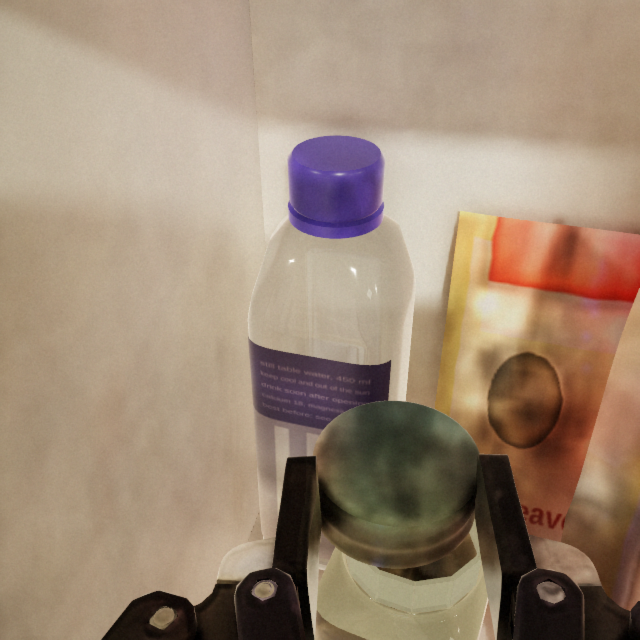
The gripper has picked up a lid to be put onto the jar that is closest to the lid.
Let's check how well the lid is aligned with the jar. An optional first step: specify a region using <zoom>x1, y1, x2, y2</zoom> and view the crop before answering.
<zoom>250, 320, 570, 640</zoom>
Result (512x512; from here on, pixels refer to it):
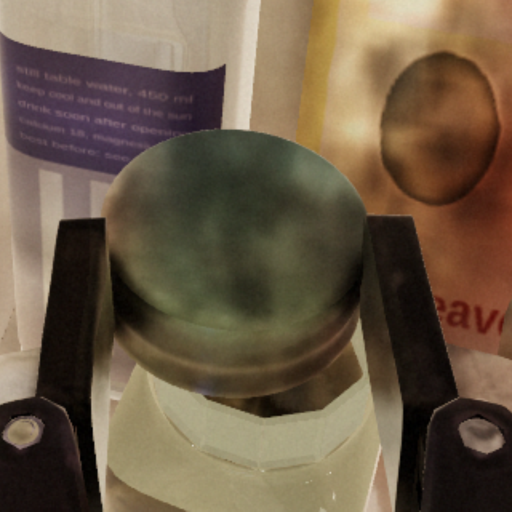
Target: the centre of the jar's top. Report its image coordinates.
x=264, y=322
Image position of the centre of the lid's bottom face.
x=228, y=283
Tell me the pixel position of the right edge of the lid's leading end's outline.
x=364, y=300
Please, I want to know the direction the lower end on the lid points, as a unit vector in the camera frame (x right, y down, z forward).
[0.02, 0.82, 0.57]
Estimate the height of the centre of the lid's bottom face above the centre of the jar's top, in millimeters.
6.5 mm
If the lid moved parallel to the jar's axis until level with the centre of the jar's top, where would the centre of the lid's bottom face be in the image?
x=226, y=308
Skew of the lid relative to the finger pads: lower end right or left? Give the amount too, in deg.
left, 3.1 degrees
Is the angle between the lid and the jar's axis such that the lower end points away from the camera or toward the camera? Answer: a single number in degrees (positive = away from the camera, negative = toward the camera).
-1.3
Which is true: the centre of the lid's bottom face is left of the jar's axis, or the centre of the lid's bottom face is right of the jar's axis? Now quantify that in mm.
left, 6.6 mm
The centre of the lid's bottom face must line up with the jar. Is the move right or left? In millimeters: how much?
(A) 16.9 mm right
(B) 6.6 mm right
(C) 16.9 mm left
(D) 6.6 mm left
B
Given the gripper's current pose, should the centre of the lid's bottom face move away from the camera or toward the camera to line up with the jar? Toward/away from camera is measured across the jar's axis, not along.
toward
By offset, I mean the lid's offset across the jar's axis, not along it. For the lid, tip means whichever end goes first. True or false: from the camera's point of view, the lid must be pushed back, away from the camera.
False
